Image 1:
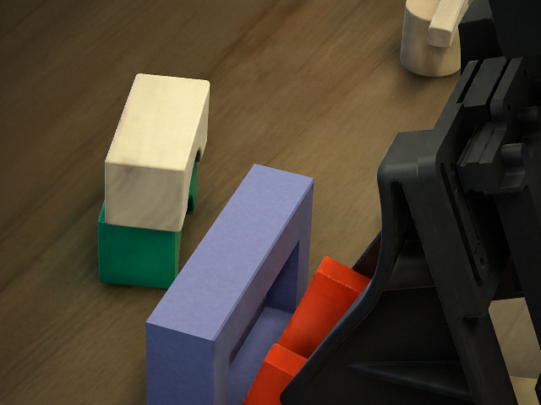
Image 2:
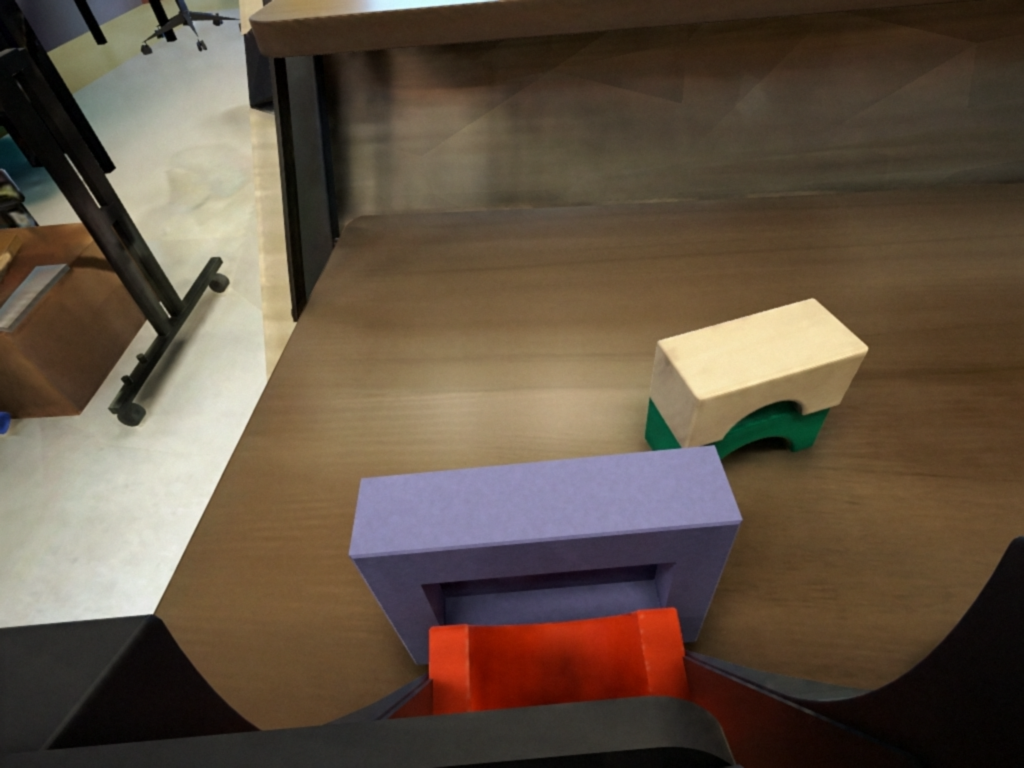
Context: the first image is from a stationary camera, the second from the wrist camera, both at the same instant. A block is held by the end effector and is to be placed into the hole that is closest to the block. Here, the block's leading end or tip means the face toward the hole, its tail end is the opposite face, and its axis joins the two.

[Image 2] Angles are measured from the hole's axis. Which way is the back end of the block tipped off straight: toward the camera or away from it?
The back end is tipped away from the camera.

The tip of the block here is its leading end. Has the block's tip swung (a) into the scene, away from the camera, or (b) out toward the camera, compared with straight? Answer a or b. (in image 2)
b

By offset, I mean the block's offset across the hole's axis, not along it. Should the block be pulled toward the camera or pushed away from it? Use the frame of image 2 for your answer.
pushed
